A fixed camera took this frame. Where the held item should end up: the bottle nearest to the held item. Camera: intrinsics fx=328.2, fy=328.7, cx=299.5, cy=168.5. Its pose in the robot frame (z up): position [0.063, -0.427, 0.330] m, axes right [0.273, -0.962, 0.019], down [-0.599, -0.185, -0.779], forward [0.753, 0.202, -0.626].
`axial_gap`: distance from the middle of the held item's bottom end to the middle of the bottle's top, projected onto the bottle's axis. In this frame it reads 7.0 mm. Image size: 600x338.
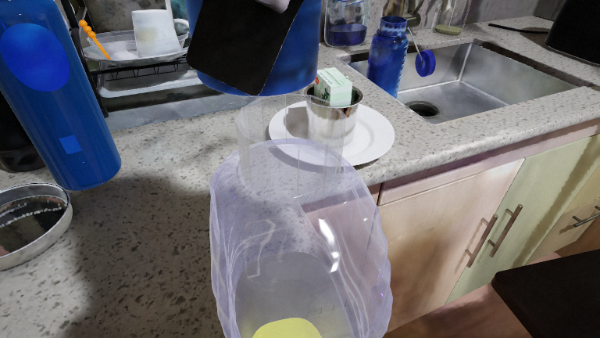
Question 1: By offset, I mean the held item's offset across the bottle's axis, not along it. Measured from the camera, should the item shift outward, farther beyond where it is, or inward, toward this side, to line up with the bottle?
Inward

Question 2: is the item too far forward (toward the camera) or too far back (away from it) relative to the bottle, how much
too far back, 19 mm

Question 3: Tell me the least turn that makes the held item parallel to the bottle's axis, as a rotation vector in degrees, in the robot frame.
[0, -1, 0]

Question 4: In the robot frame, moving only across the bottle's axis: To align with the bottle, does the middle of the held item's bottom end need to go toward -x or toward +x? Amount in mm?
14 mm -x

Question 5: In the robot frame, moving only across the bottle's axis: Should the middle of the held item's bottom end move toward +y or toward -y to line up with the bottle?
-y

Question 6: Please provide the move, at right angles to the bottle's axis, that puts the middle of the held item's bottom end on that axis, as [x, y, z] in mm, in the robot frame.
[-14.4, -16.8, 0.0]

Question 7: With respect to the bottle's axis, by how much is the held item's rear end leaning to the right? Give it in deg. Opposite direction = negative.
1

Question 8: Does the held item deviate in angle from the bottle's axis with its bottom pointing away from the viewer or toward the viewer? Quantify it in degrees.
1° toward

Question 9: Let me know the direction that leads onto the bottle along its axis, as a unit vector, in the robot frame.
[0.00, 0.00, -1.00]

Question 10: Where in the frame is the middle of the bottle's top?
(291, 117)

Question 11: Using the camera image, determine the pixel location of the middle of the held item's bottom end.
(258, 73)

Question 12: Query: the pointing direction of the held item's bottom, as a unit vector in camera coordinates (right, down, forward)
[-0.03, 0.79, 0.61]

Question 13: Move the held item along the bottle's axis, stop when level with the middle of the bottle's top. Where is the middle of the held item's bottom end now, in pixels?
(259, 91)

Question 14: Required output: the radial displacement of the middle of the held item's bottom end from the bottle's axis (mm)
22
